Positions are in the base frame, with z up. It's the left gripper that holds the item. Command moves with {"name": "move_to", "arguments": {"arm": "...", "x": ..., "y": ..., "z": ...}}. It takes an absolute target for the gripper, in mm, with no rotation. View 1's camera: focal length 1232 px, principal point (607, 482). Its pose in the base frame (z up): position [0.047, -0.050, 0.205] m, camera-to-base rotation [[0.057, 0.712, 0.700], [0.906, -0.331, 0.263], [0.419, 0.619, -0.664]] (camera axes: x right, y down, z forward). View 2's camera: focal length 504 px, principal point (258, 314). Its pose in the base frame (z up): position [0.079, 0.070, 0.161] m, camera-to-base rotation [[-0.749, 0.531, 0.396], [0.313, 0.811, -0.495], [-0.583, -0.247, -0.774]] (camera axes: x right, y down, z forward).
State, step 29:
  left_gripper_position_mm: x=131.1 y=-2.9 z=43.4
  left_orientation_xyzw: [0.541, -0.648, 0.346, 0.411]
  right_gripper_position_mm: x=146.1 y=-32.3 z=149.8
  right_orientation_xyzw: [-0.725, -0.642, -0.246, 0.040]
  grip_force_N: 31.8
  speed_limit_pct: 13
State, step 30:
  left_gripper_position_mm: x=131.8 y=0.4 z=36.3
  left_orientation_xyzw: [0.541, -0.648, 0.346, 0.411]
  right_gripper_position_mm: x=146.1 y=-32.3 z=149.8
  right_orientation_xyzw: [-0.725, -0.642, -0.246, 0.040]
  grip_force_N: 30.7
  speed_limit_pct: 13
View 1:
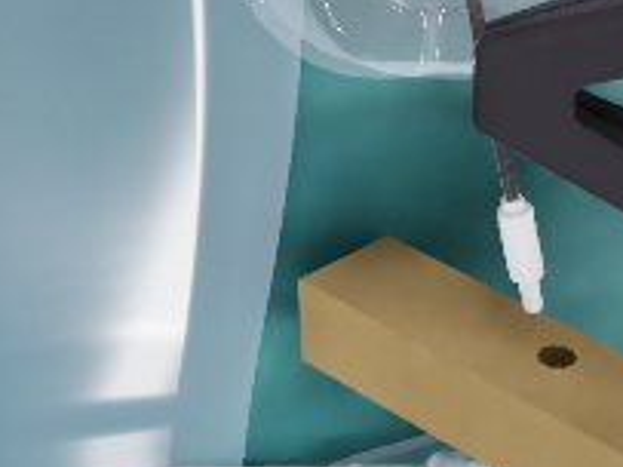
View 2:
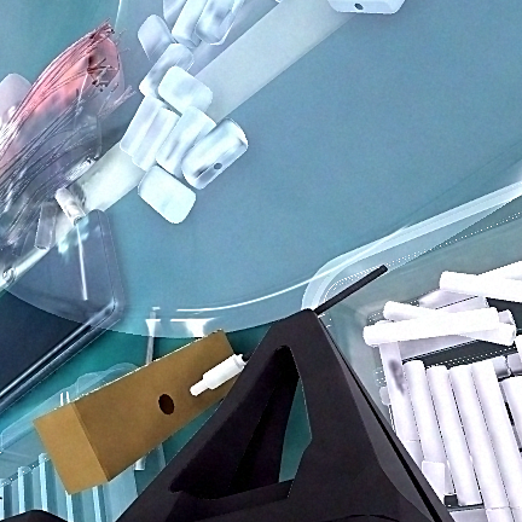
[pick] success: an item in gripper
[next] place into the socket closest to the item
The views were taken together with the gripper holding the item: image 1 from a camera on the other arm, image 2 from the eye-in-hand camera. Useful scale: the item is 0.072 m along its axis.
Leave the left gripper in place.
{"name": "move_to", "arguments": {"arm": "left", "x": 131.8, "y": 0.4, "z": 36.3}}
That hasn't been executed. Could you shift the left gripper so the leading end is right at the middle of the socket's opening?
{"name": "move_to", "arguments": {"arm": "left", "x": 139.0, "y": 1.8, "z": 41.6}}
